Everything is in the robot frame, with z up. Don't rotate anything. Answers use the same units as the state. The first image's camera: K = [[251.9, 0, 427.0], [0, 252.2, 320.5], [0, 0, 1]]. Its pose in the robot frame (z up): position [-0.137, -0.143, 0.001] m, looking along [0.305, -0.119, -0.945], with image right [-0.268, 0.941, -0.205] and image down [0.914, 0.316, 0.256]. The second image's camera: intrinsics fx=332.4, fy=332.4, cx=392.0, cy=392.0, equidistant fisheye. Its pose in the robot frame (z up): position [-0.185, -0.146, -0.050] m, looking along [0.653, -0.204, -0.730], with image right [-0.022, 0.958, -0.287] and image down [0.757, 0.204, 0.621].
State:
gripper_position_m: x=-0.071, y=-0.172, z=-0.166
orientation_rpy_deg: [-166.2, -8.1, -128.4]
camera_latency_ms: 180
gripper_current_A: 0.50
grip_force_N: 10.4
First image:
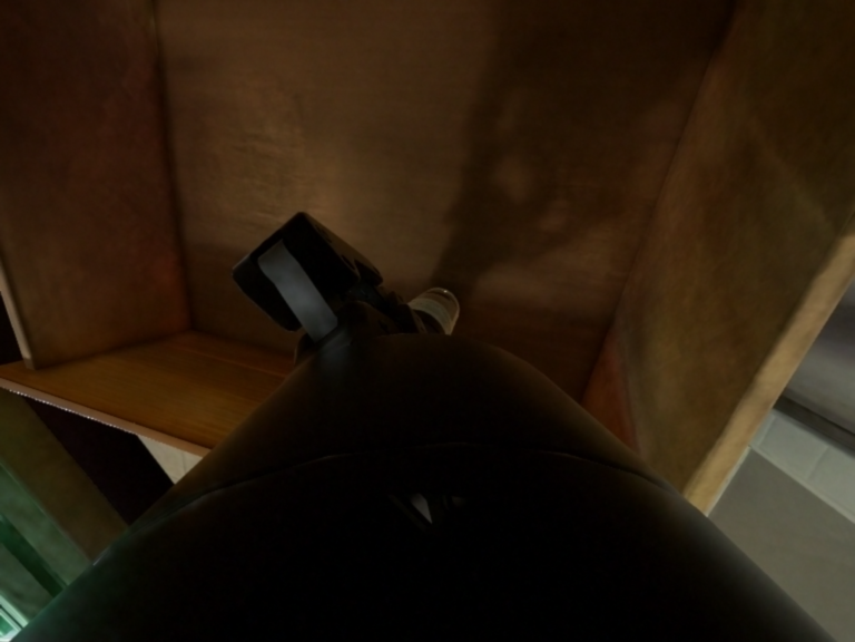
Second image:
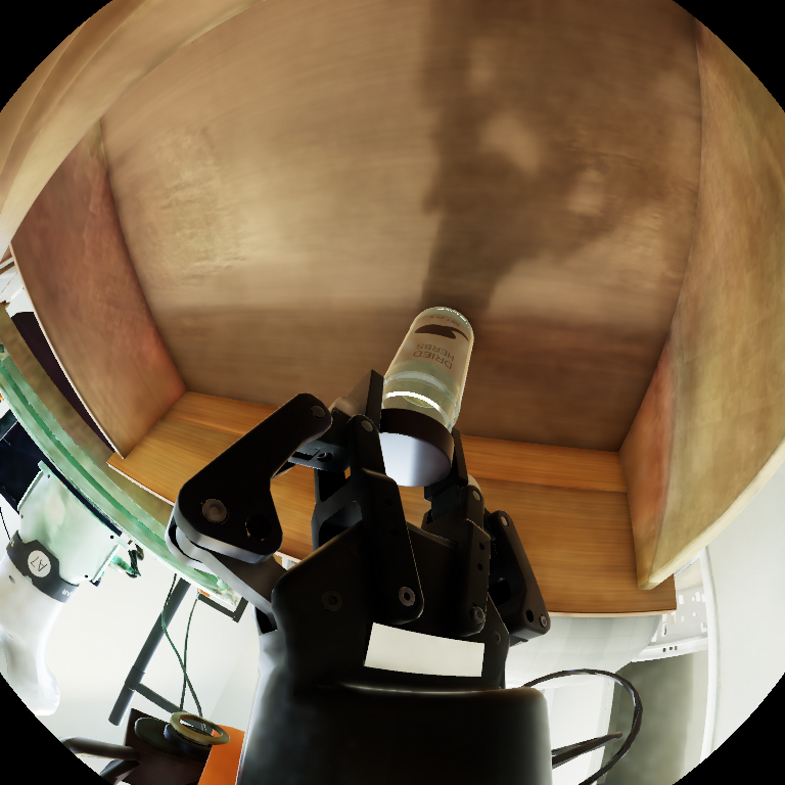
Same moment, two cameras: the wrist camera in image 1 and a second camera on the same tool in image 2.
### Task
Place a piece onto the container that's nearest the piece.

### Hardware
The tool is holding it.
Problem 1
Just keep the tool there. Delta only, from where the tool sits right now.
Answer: x=0.000, y=0.000, z=0.000
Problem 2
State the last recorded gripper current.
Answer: 0.50 A
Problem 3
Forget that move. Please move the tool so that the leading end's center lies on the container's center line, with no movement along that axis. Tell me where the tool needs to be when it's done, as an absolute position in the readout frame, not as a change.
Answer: x=-0.073, y=-0.172, z=-0.166
